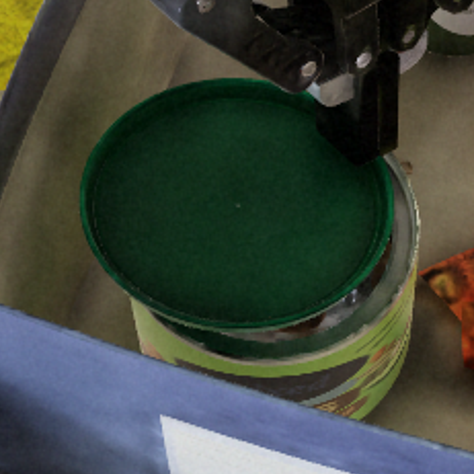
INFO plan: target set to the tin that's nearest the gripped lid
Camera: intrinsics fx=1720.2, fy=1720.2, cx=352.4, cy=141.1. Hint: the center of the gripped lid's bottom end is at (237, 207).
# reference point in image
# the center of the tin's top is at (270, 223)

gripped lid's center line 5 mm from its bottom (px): (238, 197)
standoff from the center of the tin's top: 10.0 mm
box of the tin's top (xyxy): [118, 97, 420, 362]
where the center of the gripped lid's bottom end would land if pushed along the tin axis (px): (238, 225)
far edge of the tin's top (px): (261, 97)
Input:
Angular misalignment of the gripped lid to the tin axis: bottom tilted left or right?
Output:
left
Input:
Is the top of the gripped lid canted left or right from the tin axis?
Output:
right
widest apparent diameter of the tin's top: 302 px
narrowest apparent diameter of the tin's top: 262 px
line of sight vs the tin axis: 29°
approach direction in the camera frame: [-0.02, 0.53, 0.85]
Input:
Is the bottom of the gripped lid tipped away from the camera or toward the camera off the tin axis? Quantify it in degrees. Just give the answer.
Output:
toward, 7°
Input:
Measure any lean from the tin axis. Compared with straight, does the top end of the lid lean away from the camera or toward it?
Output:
away
